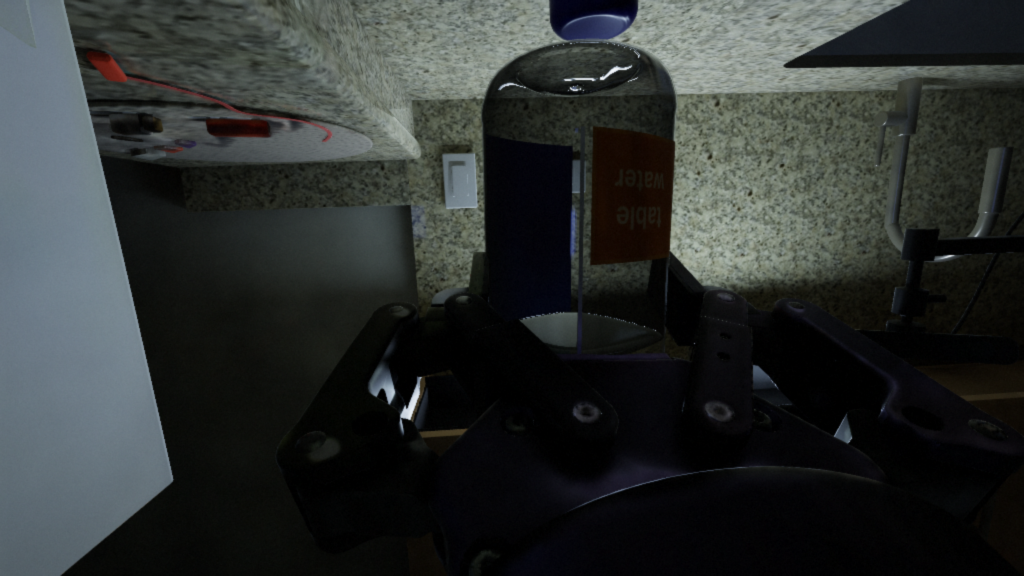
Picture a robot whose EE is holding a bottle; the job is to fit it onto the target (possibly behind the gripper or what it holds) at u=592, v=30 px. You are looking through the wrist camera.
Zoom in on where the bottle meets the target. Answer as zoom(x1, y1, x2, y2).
zoom(440, 0, 820, 380)
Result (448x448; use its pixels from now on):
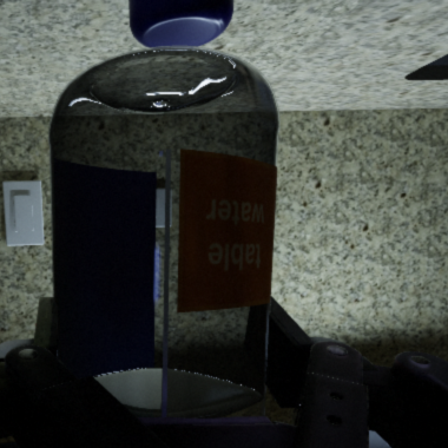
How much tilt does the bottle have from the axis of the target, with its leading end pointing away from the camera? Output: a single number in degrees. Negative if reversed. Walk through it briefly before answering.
If it were straight, the bottle would be seen about 72° from end-on
It's seen about 71° from end-on
Its back end leans 72 - 71 = 1° closer to the camera, so its leading end points farther from the camera
=> 1
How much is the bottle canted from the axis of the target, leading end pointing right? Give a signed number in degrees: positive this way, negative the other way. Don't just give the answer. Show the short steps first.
Leading end at (161, 82)
50 mm back along its center line: (158, 248)
If it were straight, that would be at (162, 248)
The difference has a component of 3.5 px left
At about 3.12 px/mm, that's 3.5 / 3.12 = 1.1 mm
Its back end leans asin(1.1 / 50) = 1° that way, so its leading end points right
=> 1
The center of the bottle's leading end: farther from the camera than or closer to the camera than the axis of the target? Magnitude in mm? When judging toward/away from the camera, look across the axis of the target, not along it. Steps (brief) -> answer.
Leading end at (161, 82), target at (180, 35)
Gap along the axis ≈ 13.2 mm
Pushed straight on, it lands at (160, 35)
Its miss has a component of 3.0 px closer to the camera
Scale that way ≈ 1.46 px/mm
Offset = 3.0 / 1.46 = 2.1 mm
=> Closer, 2.1 mm
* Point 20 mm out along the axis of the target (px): (180, 106)
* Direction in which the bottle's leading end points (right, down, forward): [-0.01, -0.99, -0.17]
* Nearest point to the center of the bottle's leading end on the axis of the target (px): (180, 82)
